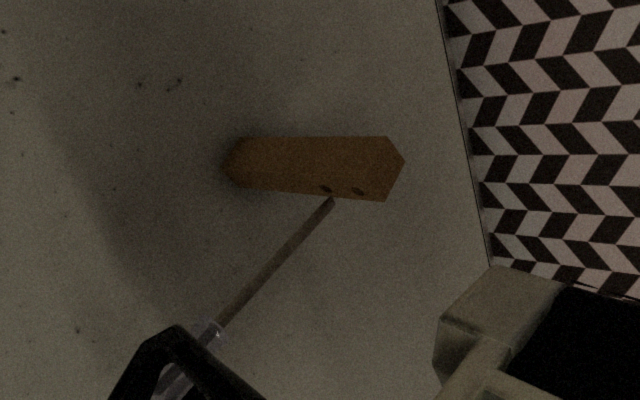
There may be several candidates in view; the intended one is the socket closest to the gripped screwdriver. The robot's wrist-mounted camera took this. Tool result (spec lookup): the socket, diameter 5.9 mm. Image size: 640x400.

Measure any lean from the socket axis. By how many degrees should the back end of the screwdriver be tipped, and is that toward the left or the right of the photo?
12°, toward the right.
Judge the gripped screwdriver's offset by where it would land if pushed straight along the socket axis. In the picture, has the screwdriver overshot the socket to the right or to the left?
It has overshot to the right.
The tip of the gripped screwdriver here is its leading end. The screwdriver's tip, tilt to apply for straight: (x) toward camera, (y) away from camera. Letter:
x
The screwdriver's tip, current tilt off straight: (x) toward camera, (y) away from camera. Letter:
y
